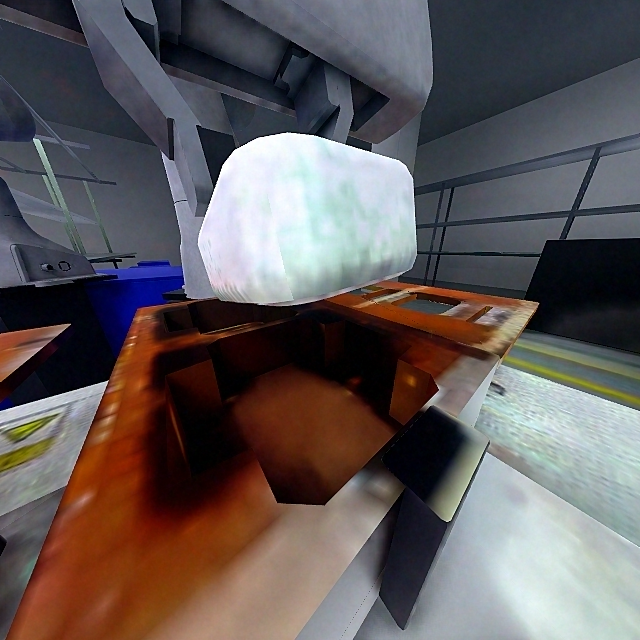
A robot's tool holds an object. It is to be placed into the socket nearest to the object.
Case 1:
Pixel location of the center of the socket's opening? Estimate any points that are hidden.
(303, 358)
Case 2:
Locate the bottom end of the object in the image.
(300, 289)
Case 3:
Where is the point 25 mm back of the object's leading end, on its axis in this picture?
(287, 224)
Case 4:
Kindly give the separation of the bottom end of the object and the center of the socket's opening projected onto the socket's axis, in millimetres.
26.9
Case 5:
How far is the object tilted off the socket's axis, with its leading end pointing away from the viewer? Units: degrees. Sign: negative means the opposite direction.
-6.8
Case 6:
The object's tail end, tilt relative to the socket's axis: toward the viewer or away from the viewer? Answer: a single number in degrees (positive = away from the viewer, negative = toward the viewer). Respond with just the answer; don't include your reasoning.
+6.8
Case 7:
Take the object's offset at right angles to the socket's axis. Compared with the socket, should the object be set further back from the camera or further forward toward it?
Further forward
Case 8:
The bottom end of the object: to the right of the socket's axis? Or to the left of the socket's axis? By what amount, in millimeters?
0.1 mm left
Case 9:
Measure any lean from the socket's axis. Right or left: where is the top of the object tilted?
left
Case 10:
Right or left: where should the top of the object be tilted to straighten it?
right
